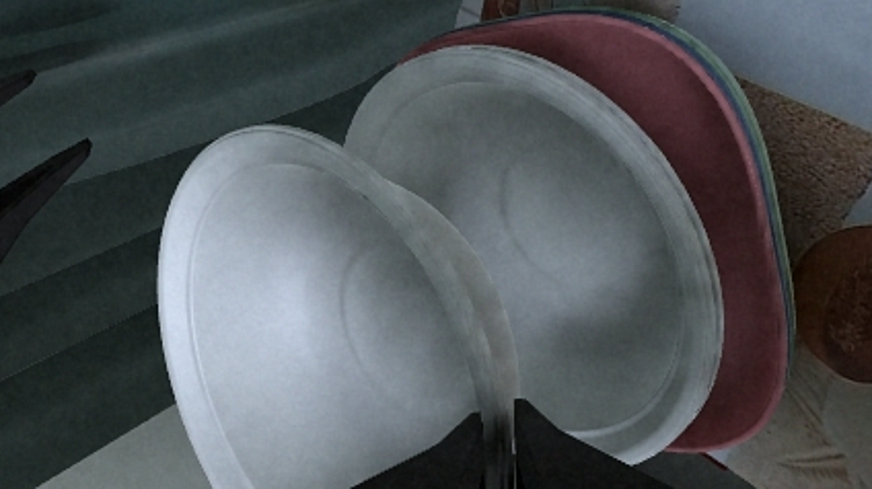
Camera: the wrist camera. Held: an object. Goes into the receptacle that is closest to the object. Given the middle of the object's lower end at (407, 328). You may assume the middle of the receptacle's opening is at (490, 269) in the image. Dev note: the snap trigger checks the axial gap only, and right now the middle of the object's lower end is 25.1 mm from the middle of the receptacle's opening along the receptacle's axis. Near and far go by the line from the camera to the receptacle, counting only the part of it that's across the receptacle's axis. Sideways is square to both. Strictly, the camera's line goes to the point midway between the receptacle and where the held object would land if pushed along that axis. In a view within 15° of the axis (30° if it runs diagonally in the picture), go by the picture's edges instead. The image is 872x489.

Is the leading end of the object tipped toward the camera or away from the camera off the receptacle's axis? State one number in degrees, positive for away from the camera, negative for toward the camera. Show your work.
Leading end at (407, 328)
30 mm back along its center line: (333, 364)
If it were straight, that would be at (334, 378)
The difference has a component of 5.3 px toward the camera
At about 1.86 px/mm, that's 5.3 / 1.86 = 2.8 mm
Its back end leans asin(2.8 / 30) = 5° that way, so its leading end points away from the camera
Answer: 5
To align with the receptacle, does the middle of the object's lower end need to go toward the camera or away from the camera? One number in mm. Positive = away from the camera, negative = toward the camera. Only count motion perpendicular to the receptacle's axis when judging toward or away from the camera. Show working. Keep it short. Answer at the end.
Leading end at (407, 328), receptacle at (490, 269)
Gap along the axis ≈ 25.1 mm
Pushed straight in, it lands at (459, 292)
Its miss has a component of 39.1 px away from the camera
Scale that way ≈ 2.1 px/mm
Offset = 39.1 / 2.1 = 18.6 mm
Answer: -18.6
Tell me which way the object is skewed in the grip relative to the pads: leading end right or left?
right
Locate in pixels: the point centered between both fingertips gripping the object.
(499, 432)
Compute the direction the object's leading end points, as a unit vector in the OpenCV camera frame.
[0.69, -0.15, 0.71]
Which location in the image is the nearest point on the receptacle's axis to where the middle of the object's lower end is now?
(437, 305)
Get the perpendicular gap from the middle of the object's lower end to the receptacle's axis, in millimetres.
18.6 mm
